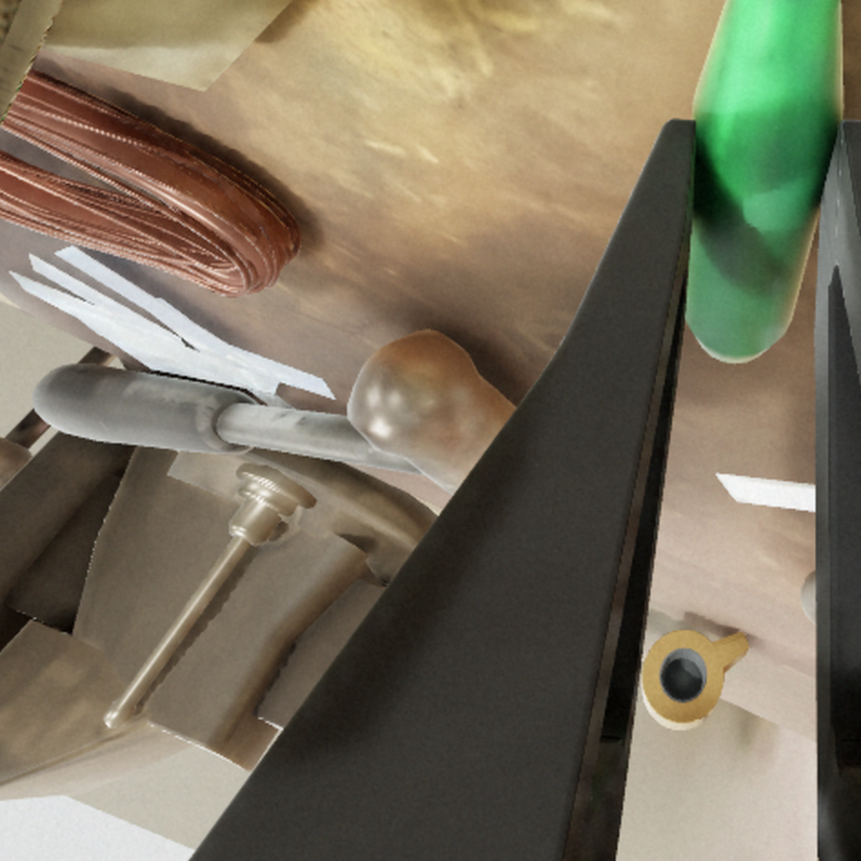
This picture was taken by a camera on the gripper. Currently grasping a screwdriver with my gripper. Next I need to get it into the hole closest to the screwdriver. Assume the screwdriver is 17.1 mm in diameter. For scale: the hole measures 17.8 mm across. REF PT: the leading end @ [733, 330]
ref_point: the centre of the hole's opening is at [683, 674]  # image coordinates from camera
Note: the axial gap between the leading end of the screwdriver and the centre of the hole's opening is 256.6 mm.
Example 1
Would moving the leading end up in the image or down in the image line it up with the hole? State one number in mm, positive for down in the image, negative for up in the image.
+7
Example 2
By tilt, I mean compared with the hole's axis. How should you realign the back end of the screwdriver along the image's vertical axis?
Tilt it up
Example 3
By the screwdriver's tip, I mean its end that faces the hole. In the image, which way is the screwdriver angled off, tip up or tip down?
Tip up
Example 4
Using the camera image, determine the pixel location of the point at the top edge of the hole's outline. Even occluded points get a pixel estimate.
[684, 650]
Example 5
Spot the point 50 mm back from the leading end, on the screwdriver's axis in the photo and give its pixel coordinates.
[766, 121]
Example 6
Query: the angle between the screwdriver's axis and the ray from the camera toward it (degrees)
28.1°
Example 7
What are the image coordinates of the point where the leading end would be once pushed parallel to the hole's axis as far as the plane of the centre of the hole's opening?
[677, 654]
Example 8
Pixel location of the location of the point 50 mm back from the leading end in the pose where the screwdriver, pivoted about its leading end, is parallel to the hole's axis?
[773, 103]
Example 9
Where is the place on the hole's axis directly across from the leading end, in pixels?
[751, 370]
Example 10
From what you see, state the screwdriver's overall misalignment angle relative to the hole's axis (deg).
3.5°
